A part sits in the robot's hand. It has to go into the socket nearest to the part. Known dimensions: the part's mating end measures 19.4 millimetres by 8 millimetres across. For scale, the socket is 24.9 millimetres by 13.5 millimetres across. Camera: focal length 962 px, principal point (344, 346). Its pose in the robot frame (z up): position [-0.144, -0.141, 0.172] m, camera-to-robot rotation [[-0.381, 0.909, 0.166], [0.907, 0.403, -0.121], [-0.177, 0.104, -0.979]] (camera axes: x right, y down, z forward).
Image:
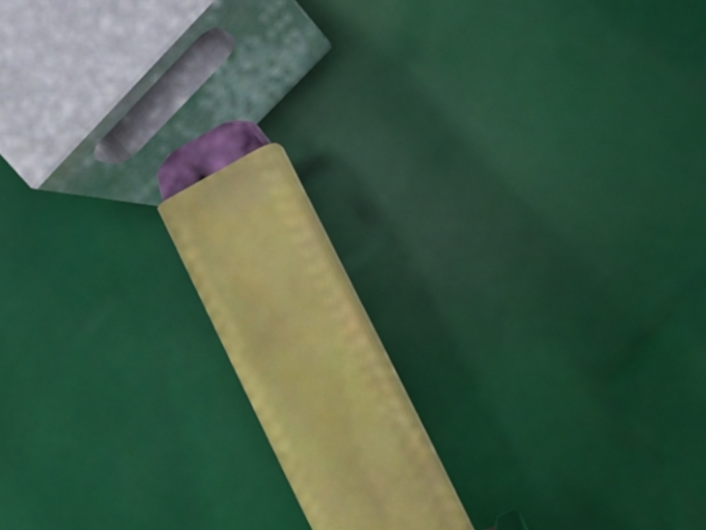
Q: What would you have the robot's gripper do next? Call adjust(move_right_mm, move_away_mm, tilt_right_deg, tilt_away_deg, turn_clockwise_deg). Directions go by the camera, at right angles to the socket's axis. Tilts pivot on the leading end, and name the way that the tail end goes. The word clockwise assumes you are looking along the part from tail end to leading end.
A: adjust(0.2, -1.7, 16, 2, -2)

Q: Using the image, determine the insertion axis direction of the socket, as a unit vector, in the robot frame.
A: [-0.40, -0.91, 0.00]

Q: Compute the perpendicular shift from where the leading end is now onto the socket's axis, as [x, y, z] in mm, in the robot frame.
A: [-0.5, 0.2, 1.7]

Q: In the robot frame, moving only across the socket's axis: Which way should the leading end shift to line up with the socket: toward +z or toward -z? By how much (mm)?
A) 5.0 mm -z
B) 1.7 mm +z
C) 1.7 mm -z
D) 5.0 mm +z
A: B

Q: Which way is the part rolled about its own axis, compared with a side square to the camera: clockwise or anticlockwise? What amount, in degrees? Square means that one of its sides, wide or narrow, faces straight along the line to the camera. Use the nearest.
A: 11° anticlockwise

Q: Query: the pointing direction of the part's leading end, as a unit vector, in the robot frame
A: [-0.63, -0.77, -0.07]

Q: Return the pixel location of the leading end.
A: (202, 140)

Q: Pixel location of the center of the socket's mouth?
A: (165, 98)

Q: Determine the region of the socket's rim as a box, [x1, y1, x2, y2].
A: [93, 27, 234, 163]

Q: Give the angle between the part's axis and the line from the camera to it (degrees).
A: 72

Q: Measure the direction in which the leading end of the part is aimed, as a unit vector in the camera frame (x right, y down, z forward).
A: [-0.44, -0.89, 0.06]

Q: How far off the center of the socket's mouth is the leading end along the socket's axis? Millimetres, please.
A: 7.3 mm

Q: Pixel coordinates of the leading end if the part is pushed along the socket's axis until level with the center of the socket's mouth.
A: (167, 103)

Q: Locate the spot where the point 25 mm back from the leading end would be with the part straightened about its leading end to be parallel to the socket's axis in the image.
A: (322, 271)
